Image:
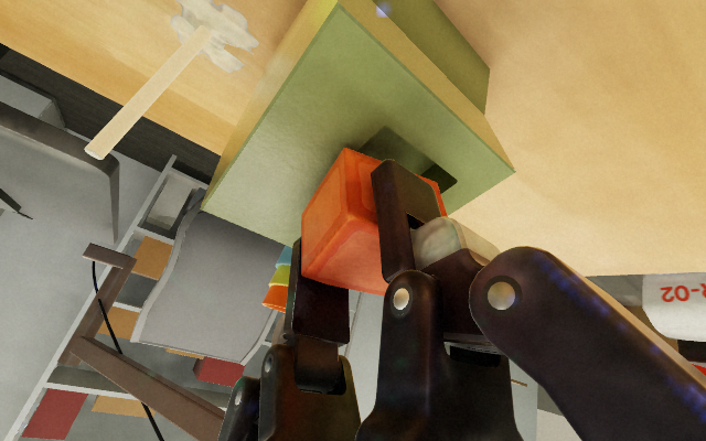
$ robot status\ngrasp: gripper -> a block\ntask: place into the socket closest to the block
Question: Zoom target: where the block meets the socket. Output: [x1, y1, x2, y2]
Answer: [200, 20, 520, 340]
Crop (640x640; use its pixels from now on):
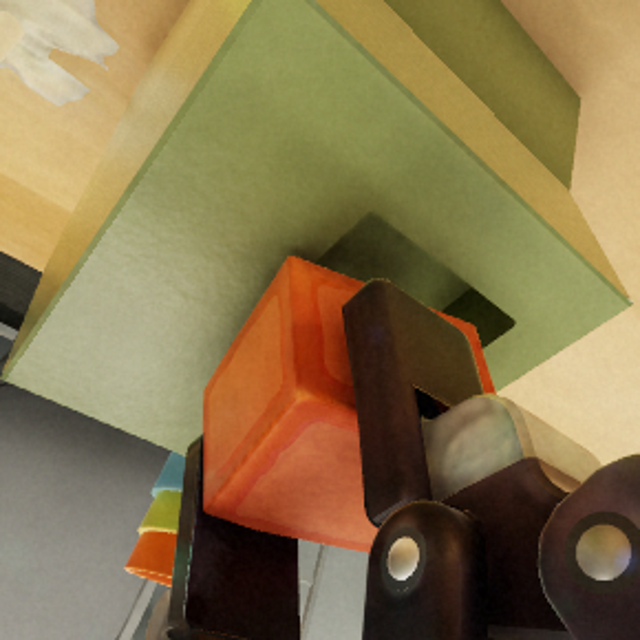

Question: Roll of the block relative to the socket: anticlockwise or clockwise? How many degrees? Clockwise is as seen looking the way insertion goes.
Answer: 12 degrees anticlockwise
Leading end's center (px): x=333, y=357

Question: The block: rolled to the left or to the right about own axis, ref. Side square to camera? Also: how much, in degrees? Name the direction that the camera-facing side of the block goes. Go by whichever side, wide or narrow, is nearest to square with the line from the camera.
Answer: 33 degrees right
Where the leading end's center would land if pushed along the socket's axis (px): x=331, y=338
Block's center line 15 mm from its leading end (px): x=340, y=422

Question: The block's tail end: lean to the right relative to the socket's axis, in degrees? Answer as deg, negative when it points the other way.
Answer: 1

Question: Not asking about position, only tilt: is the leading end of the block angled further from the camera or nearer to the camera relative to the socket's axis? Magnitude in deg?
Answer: 3 degrees nearer

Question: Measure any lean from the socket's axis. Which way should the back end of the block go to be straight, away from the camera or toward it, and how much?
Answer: Toward the camera, 3 degrees.

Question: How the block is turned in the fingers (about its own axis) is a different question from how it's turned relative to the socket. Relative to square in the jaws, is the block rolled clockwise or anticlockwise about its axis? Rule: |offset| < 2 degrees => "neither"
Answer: Anticlockwise
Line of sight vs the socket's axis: 43 degrees
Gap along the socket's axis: 5.4 mm
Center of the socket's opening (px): x=371, y=335
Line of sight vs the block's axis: 48 degrees
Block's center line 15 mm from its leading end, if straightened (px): x=338, y=420
